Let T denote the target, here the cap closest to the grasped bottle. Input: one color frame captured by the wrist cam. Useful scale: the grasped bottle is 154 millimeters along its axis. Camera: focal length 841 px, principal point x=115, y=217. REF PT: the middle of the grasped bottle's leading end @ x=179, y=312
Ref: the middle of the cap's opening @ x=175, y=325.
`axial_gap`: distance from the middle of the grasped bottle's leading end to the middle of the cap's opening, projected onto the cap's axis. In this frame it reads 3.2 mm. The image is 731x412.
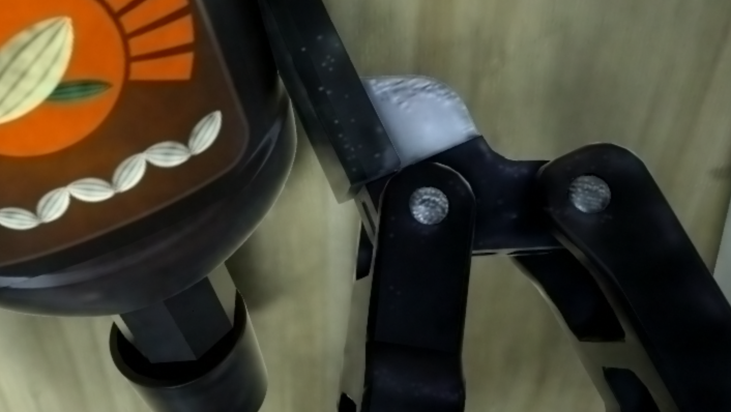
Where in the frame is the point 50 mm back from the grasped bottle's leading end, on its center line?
x=88, y=153

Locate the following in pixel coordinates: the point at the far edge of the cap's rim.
x=154, y=284

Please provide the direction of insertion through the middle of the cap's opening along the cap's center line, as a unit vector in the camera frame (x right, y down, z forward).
[0.36, 0.67, 0.65]

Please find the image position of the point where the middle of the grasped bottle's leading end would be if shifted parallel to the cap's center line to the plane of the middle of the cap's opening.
x=184, y=321

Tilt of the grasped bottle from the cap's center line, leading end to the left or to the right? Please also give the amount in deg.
right, 1.3°

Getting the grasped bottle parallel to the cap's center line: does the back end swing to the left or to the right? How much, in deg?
right, 1.3°

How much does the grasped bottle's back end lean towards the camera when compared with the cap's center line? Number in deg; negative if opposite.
2.4

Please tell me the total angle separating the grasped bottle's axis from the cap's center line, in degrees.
2.8°
